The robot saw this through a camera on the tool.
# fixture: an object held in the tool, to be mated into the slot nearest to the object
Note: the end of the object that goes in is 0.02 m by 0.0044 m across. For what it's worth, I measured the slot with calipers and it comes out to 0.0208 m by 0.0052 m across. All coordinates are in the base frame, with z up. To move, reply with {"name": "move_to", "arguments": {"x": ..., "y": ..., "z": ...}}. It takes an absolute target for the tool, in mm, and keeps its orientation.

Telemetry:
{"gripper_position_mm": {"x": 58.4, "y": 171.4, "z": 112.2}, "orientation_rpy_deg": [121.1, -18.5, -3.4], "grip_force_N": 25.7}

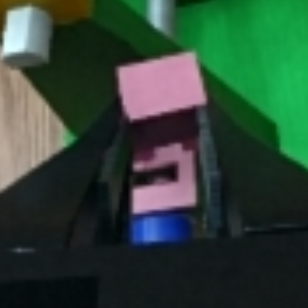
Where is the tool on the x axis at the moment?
58.4

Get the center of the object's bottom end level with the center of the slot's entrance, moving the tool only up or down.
{"name": "move_to", "arguments": {"x": 58.4, "y": 171.4, "z": 96.7}}
